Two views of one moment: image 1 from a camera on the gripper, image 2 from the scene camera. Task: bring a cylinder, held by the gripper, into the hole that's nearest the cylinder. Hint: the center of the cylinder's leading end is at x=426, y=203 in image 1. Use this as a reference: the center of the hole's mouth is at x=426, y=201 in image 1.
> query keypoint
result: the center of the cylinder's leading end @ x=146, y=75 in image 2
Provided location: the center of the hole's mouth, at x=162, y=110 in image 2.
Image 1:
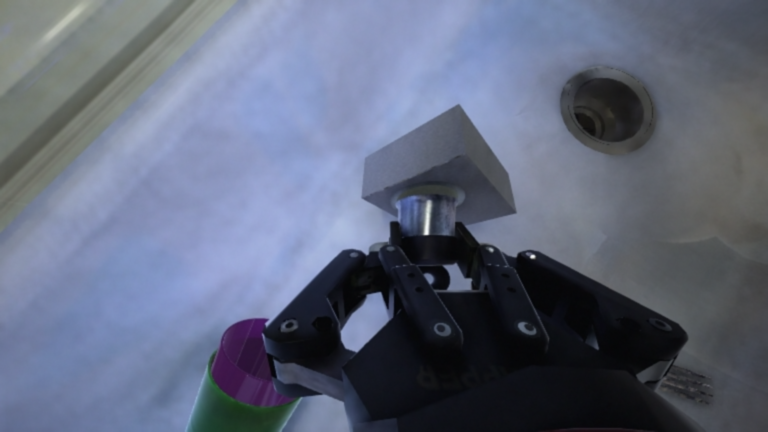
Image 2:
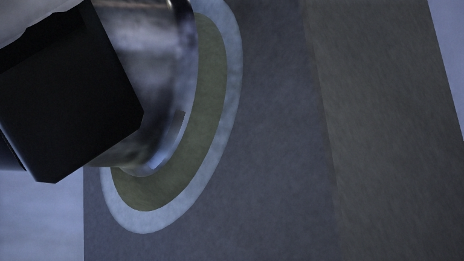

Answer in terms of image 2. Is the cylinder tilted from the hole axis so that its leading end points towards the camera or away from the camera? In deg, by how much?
towards, 1 degree
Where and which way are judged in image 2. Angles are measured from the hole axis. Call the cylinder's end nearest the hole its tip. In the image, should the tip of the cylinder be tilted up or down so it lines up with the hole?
down
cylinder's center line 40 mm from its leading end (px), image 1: x=427, y=262
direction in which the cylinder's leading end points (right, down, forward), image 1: [0.03, -0.97, 0.24]
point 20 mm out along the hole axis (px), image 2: x=74, y=87
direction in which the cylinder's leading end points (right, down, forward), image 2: [0.83, 0.02, 0.55]
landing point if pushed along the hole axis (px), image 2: x=168, y=81
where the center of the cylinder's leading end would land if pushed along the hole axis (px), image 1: x=426, y=196
